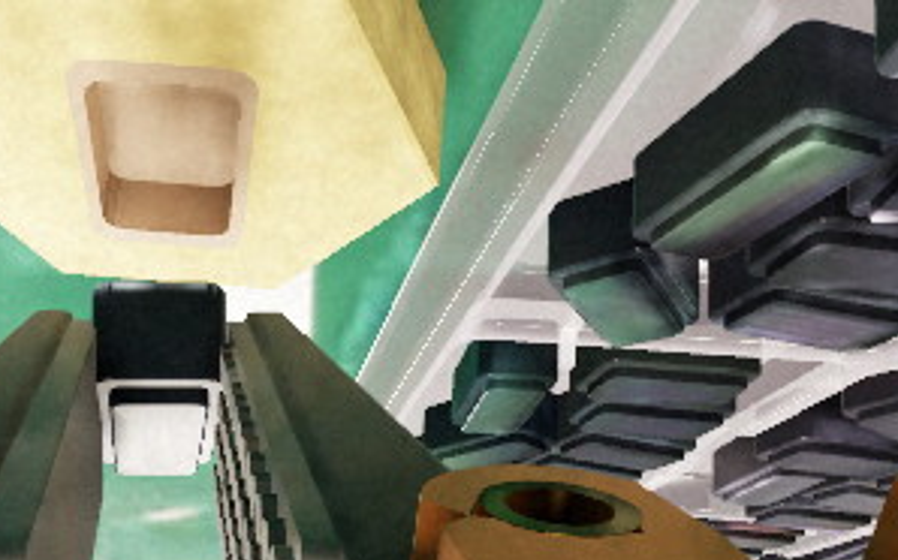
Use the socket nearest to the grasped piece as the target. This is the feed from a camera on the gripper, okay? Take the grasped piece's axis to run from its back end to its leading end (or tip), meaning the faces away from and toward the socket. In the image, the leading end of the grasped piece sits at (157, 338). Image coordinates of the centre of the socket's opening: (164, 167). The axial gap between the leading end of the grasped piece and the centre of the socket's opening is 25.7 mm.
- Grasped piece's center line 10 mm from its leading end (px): (157, 417)
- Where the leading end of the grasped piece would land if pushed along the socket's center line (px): (179, 141)

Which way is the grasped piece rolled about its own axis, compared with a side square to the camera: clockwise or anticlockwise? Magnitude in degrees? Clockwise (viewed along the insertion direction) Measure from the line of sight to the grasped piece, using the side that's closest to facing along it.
1° clockwise

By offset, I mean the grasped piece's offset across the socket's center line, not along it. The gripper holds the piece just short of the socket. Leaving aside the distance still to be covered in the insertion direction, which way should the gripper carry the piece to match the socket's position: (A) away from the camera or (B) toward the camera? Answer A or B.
A

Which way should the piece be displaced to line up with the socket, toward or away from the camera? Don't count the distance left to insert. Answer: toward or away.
away
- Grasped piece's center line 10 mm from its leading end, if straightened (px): (148, 418)

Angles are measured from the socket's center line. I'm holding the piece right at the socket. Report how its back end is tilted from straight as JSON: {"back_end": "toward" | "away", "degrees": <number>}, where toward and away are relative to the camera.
{"back_end": "toward", "degrees": 2}

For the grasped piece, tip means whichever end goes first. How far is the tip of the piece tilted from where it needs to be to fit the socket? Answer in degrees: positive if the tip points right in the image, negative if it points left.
-6°

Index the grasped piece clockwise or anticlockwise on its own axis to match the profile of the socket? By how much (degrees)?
3° anticlockwise

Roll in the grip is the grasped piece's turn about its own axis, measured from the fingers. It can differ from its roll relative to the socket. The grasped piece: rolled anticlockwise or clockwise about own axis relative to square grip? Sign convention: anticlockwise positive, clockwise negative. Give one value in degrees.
-1
